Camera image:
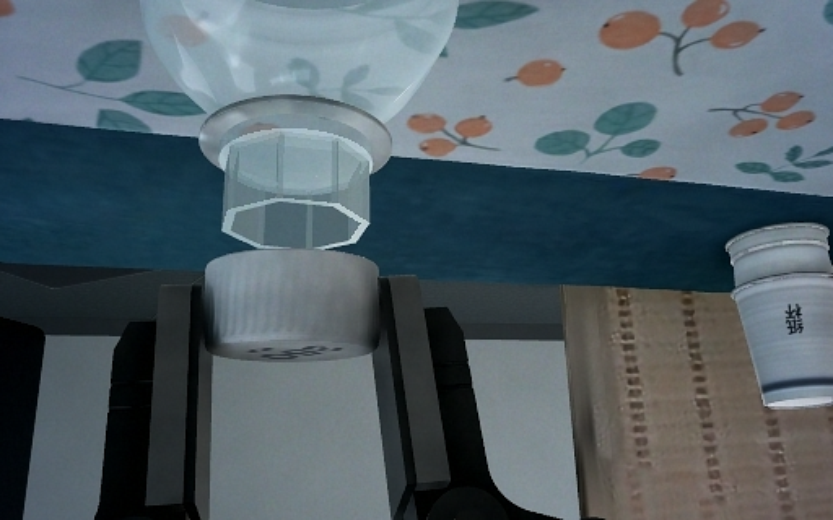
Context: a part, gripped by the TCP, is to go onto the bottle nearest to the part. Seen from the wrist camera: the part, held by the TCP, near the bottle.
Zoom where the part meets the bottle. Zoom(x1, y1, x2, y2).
zoom(160, 120, 410, 370)
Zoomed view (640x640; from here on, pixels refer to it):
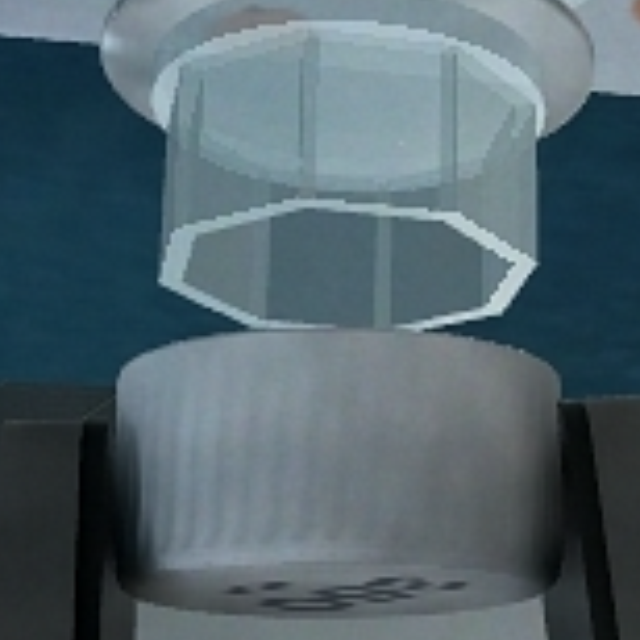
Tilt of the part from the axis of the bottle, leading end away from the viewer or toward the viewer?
toward
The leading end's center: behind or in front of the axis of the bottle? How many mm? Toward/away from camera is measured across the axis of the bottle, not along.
10.1 mm behind
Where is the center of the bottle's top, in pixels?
(346, 273)
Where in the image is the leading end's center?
(342, 381)
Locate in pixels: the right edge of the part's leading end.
(558, 383)
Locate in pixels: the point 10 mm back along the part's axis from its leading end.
(341, 526)
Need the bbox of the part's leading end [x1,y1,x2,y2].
[118, 325, 559, 427]
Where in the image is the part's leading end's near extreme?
(344, 325)
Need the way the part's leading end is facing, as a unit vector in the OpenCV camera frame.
[-0.03, -0.97, 0.24]
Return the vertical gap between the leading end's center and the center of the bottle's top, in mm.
4.0
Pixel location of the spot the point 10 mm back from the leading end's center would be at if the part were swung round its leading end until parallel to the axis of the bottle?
(339, 524)
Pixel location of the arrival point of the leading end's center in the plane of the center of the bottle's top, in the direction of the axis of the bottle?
(343, 326)
